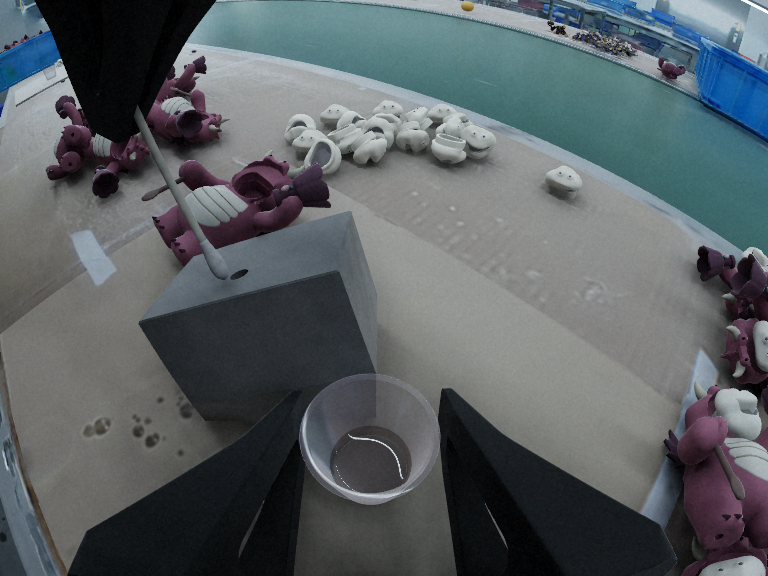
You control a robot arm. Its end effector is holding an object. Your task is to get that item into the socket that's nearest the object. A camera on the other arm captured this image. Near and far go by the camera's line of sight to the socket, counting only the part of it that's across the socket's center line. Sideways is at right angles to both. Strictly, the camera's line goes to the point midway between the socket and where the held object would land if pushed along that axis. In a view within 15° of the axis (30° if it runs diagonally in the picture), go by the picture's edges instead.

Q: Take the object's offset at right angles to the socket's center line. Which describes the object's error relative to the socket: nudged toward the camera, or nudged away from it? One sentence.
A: It's nudged toward the camera.

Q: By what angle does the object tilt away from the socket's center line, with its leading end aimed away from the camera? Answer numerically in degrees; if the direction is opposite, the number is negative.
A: 3

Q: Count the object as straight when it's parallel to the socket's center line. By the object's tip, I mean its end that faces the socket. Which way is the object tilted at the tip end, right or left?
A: Right

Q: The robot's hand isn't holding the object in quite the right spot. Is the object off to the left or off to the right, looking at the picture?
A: It's off to the left.

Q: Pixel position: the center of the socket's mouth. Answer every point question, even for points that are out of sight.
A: (239, 274)

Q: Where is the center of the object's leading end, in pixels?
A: (225, 279)

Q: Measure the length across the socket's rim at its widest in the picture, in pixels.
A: 20

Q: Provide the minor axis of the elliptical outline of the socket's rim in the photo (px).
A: 7

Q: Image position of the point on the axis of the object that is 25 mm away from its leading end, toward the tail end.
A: (184, 207)

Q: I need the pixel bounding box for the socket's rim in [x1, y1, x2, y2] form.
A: [230, 269, 248, 279]

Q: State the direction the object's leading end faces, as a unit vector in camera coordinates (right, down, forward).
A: [0.31, 0.78, 0.55]

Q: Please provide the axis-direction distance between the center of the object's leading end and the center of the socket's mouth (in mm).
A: 1.2

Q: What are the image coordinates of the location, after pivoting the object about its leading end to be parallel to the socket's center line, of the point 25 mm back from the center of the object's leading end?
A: (191, 203)

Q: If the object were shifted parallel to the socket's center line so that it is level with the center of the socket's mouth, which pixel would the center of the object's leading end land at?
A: (227, 282)

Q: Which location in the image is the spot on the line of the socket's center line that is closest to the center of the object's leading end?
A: (237, 271)
